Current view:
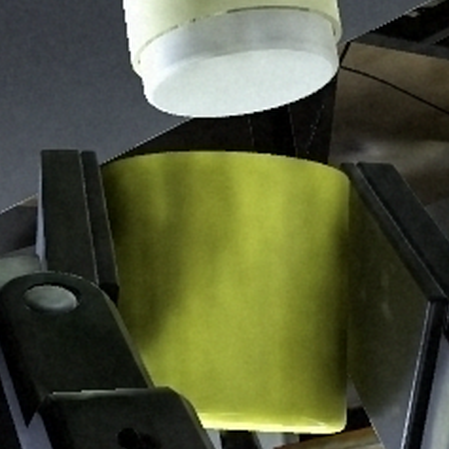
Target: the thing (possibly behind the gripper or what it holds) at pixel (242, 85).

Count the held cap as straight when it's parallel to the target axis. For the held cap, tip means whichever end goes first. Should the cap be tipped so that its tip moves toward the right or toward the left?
Its tip should move toward the left.

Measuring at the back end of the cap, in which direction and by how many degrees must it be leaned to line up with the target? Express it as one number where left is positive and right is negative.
-10°

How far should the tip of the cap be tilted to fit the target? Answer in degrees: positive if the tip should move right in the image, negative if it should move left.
-10°

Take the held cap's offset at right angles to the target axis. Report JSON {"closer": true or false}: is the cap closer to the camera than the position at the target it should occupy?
{"closer": true}

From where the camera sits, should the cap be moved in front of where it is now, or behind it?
behind

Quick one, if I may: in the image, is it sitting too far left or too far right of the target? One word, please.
left

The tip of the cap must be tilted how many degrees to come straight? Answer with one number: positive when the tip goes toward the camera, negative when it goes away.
-4°
